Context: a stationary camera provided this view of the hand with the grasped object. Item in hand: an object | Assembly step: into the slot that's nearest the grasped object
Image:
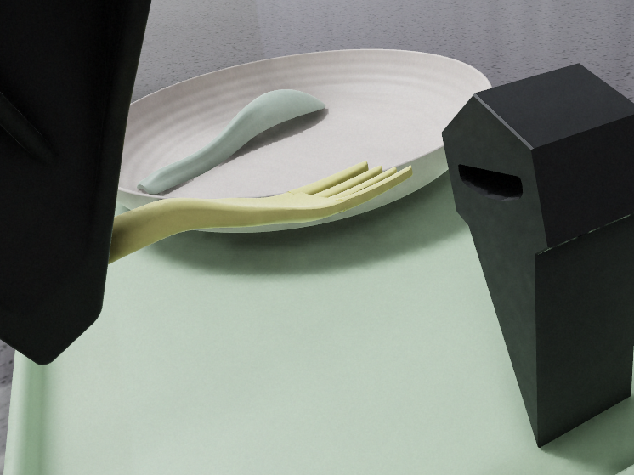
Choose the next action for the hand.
Tilt the object's back end 7° toward the top of the picture and 12° away from the viewer, pivoting on its leading end. Move the object 11.6 mm toward the bottom of the picture and 7.8 mm toward the viewer. Then guide it straight in.
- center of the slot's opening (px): (489, 184)
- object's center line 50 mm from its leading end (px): (210, 256)
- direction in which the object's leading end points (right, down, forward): [0.75, -0.31, 0.59]
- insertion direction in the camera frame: [0.88, -0.25, 0.40]
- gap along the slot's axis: 21.5 mm
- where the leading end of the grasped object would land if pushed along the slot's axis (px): (460, 146)
